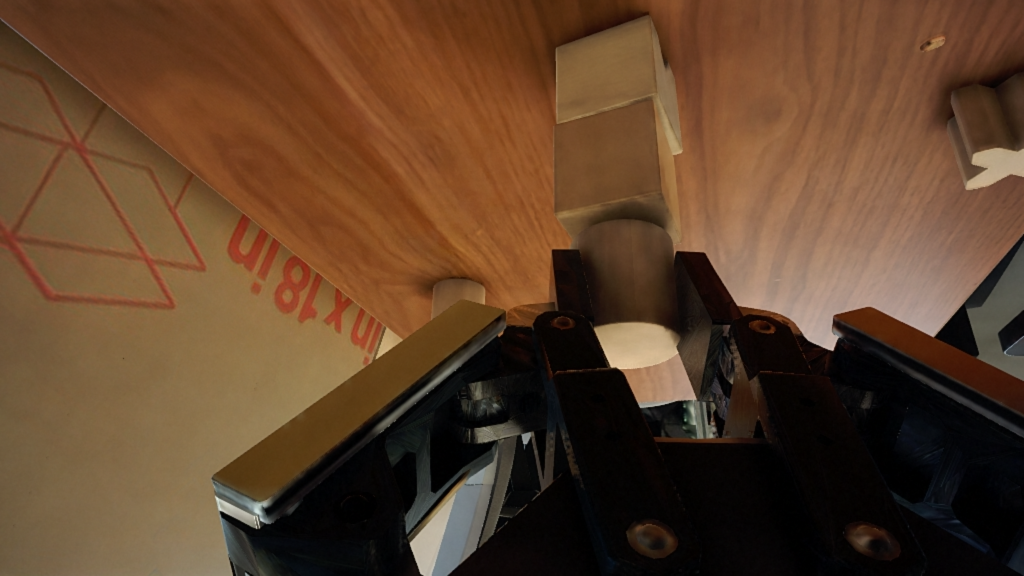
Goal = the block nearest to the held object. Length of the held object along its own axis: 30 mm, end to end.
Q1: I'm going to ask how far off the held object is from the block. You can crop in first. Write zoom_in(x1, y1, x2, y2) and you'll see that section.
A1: zoom_in(440, 160, 730, 450)
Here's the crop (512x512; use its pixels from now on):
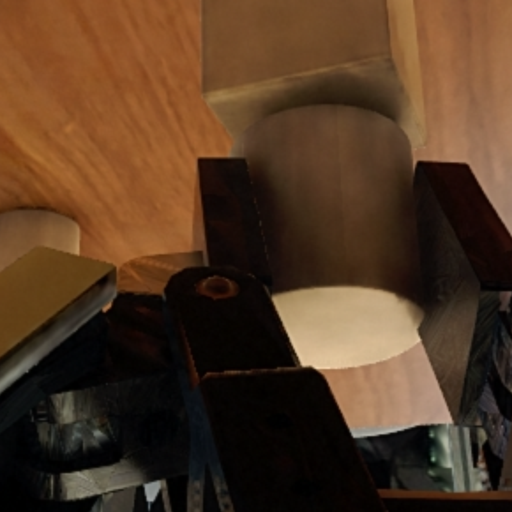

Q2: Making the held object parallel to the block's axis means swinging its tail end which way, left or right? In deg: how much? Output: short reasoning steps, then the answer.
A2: Leading end at (319, 156)
30 mm back along its center line: (330, 330)
If it were straight, that would be at (330, 337)
The difference has a component of 0.2 px right
At about 6.99 px/mm, that's 0.2 / 6.99 = 0.0 mm
Its tail end leans asin(0.0 / 30) = 0° that way
=> 0°

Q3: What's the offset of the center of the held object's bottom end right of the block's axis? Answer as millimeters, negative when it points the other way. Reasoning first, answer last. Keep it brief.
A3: Leading end at (319, 156), block at (318, 123)
Gap along the axis ≈ 3.7 mm
Pushed straight on, it lands at (317, 135)
Its miss has a component of 1.7 px left
Scale that way ≈ 6.47 px/mm
Offset = 1.7 / 6.47 = 0.3 mm
=> -0.3

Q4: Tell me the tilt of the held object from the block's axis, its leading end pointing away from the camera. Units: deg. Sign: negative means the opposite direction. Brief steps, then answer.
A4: If it were straight, the held object would be seen about 62° from end-on
It's seen about 57° from end-on
Its tail end leans 62 - 57 = 5° closer to the camera, so its leading end points farther from the camera
=> 5

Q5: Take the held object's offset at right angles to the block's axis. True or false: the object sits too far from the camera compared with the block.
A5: True

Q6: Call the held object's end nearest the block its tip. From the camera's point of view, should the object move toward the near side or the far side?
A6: Toward the near side.
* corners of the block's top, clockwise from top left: (198, 97), (391, 56), (430, 148), (258, 179)
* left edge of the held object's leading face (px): (228, 162)
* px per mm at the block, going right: 6.5
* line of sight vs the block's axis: 61°
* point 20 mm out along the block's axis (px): (326, 241)
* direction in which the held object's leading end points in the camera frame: [0.03, -0.87, 0.50]
